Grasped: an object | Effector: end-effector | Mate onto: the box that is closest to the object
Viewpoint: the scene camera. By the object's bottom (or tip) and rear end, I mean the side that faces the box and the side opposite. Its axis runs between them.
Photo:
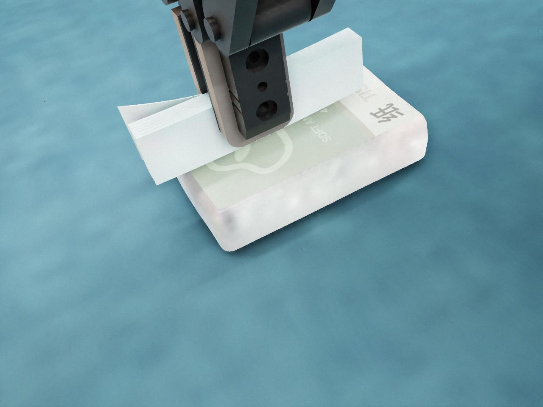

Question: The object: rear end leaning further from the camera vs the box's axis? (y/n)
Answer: No

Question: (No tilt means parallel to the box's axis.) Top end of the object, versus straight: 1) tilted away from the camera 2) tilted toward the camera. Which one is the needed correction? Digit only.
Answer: 1

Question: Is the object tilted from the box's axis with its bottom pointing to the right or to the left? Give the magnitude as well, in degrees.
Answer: 1 degree right

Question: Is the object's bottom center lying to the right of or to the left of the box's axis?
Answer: Left

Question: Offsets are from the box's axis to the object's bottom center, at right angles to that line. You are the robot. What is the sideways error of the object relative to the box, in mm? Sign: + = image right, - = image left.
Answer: -9.6 mm

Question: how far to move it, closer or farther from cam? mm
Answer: farther, 5.6 mm

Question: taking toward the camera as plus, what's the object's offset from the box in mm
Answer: +5.6 mm
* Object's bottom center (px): [257, 126]
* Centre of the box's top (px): [286, 118]
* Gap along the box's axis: 3.4 mm
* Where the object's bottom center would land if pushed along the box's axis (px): [259, 134]
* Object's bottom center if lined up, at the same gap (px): [284, 110]
